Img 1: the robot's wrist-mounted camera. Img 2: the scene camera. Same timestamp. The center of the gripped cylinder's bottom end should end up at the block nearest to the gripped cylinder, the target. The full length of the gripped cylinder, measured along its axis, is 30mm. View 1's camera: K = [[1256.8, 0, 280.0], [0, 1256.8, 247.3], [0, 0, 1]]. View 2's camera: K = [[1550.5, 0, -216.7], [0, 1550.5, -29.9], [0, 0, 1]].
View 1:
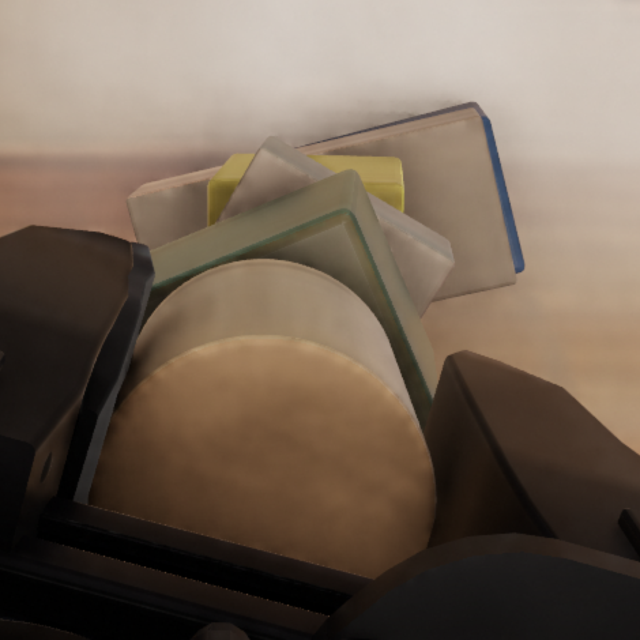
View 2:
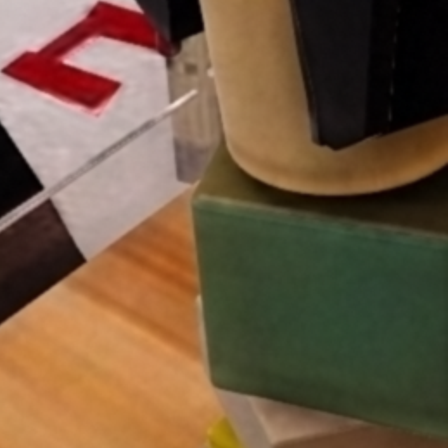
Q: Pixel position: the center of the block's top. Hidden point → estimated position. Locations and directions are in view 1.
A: [267, 377]
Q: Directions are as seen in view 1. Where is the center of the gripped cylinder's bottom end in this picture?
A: [262, 389]
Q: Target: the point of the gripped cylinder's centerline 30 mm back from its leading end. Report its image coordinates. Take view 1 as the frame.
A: [262, 503]
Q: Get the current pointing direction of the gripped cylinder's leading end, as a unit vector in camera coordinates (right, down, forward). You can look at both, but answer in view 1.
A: [-0.01, -0.19, 0.98]
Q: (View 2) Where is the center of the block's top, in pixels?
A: [344, 151]
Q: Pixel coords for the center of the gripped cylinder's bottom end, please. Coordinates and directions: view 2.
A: [346, 130]
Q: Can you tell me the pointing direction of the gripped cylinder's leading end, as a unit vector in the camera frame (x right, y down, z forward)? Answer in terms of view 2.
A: [0.27, 0.88, 0.38]
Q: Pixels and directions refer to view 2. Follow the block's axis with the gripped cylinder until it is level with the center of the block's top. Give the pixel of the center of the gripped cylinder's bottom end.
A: [347, 150]
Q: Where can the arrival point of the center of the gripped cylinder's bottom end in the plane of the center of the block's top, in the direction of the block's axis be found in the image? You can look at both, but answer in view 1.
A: [265, 381]
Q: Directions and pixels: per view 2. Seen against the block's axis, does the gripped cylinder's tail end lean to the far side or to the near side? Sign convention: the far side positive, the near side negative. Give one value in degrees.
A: 2.7
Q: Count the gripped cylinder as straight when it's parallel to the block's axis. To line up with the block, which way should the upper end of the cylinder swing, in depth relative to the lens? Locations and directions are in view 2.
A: Toward the lens
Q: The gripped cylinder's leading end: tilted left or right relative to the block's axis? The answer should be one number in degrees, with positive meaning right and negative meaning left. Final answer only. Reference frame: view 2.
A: 4.7
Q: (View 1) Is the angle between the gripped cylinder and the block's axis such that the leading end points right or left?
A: Left
